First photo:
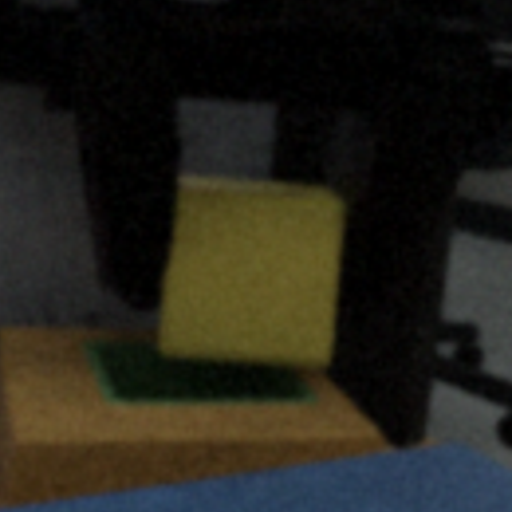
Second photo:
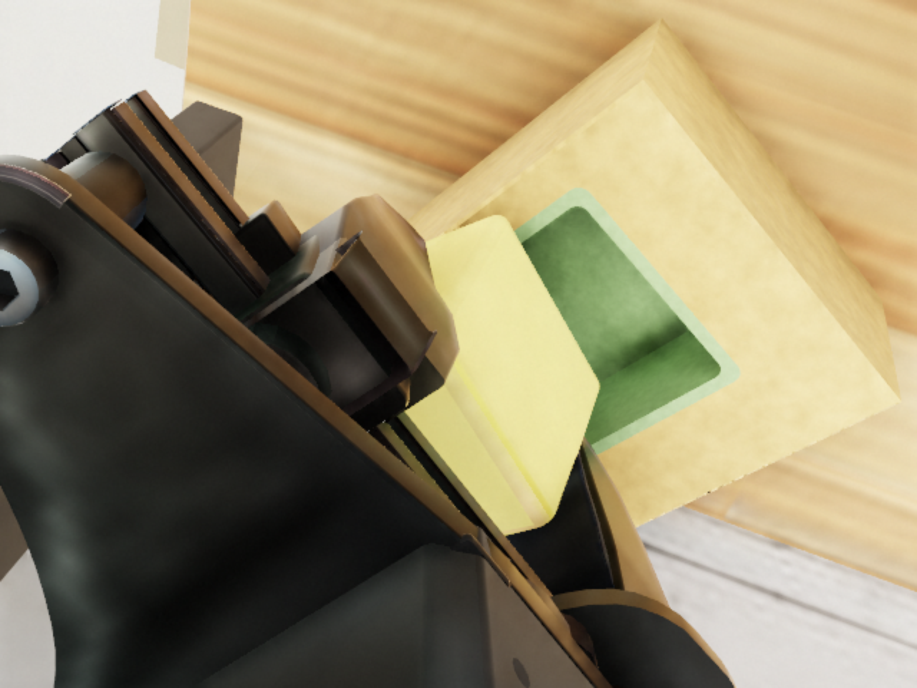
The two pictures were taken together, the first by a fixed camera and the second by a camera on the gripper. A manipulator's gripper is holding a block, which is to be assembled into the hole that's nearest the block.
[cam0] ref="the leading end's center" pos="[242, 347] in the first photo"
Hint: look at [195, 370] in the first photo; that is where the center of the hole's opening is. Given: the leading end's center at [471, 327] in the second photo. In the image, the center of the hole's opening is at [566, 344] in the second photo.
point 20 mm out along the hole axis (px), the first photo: [203, 259]
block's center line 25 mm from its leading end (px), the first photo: [253, 212]
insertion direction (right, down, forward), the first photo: [-0.08, 0.96, 0.25]
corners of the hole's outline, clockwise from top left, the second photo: [416, 317], [579, 201], [725, 372], [556, 464]
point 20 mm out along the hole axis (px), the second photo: [542, 428]
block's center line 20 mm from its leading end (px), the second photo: [424, 412]
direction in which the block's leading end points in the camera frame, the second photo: [0.31, -0.56, 0.77]
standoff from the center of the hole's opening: 1.5 mm
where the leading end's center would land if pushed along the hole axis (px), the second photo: [473, 321]
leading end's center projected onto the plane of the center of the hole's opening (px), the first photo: [241, 355]
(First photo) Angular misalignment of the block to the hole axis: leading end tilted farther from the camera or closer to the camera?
closer
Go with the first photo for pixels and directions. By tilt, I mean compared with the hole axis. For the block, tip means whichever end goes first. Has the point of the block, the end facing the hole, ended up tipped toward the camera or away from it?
Toward the camera
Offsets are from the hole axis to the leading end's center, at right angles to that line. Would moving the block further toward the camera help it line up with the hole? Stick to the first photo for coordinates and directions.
Yes
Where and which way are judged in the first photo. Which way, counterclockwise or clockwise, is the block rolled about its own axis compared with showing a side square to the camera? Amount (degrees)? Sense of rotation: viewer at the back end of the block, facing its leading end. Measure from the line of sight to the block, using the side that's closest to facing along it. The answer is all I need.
counterclockwise, 2°
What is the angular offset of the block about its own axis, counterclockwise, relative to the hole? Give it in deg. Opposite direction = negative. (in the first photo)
-13
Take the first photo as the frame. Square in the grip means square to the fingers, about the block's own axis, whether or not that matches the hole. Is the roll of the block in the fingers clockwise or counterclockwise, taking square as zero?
clockwise
